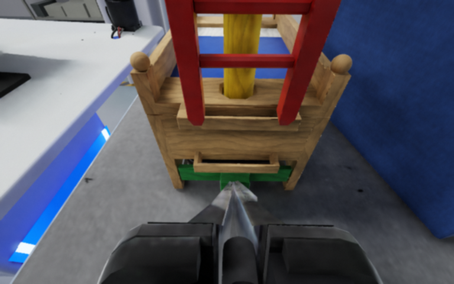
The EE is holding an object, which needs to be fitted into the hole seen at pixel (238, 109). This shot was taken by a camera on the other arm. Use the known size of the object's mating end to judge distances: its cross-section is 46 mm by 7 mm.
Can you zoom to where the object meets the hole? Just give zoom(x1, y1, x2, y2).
zoom(150, 0, 390, 240)
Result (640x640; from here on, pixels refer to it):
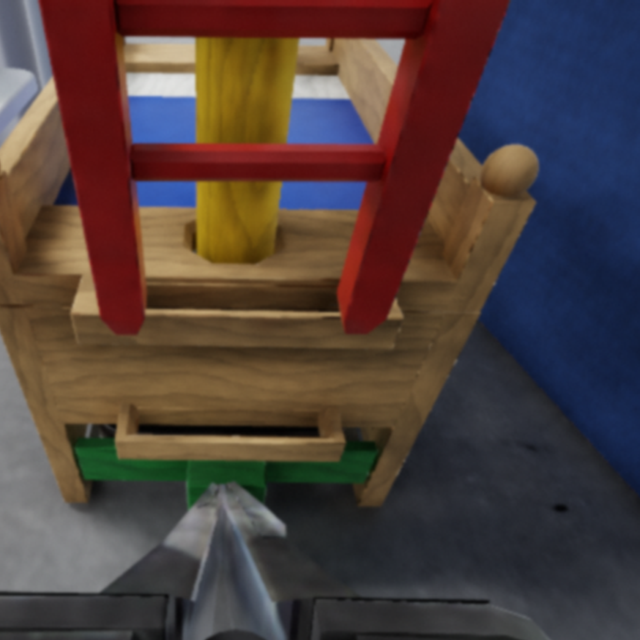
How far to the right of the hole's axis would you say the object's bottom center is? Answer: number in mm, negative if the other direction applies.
1.5
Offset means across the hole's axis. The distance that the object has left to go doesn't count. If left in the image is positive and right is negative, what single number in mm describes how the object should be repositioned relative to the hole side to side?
+1.5 mm
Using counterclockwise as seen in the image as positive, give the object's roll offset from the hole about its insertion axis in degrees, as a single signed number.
2
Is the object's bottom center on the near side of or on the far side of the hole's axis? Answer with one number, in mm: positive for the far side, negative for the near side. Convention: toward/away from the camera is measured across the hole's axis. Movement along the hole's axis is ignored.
-13.6
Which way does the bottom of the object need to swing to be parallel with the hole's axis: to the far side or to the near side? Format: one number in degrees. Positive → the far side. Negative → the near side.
-3
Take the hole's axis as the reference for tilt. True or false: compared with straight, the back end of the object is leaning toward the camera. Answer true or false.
true
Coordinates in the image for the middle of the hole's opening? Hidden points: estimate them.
x=235, y=292
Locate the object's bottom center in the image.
x=241, y=327
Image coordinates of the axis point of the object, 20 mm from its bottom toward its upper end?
x=251, y=225
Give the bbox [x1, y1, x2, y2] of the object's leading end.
[112, 317, 371, 337]
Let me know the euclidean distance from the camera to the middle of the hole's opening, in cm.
9.9 cm
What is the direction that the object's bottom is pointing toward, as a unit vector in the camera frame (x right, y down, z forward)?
[-0.01, 0.65, 0.76]
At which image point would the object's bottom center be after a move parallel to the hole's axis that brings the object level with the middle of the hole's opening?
x=240, y=339
